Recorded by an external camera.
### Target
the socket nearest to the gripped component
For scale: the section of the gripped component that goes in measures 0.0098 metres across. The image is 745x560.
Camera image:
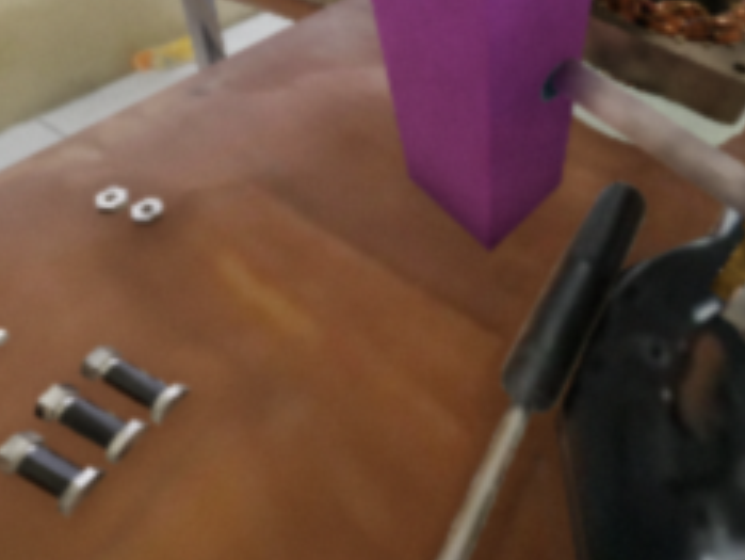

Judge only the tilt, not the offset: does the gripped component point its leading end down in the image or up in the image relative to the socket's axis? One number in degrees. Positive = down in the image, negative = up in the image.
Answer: 0
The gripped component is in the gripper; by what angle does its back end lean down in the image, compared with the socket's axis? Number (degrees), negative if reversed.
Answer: 0
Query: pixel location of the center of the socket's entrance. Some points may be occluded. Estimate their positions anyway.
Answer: (556, 81)
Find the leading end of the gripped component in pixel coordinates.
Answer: (563, 73)
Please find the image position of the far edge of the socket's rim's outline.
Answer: (564, 86)
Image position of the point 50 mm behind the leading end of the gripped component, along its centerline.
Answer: (731, 182)
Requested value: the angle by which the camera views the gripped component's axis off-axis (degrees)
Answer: 66°
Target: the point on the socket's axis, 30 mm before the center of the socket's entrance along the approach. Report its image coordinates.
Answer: (649, 144)
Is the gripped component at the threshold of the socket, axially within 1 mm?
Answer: yes
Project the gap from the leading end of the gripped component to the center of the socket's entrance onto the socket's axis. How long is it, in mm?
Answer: 0.4 mm
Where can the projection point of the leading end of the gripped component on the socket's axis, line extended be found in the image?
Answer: (558, 82)
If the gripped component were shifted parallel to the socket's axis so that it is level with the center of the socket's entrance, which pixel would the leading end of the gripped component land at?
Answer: (562, 72)
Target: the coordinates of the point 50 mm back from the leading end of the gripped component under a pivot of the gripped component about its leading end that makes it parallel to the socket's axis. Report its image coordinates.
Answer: (730, 184)
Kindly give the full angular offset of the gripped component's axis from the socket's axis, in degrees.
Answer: 0°
